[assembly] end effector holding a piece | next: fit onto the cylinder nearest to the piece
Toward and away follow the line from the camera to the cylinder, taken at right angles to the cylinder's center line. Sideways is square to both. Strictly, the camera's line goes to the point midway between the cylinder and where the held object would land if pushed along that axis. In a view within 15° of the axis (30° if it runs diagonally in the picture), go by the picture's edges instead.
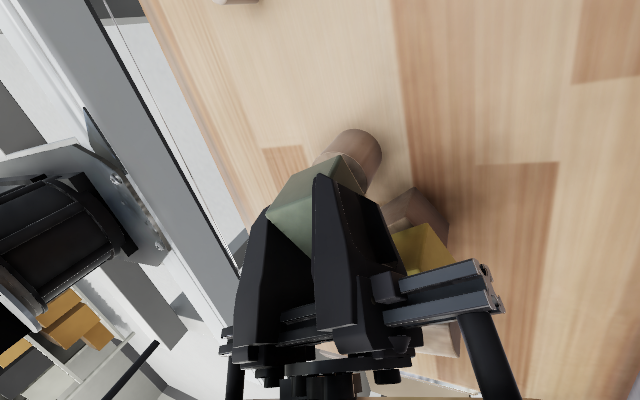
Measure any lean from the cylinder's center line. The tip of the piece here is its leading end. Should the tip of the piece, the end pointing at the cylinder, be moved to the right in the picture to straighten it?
Yes
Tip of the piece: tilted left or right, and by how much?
Left by 8°
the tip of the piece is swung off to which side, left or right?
left
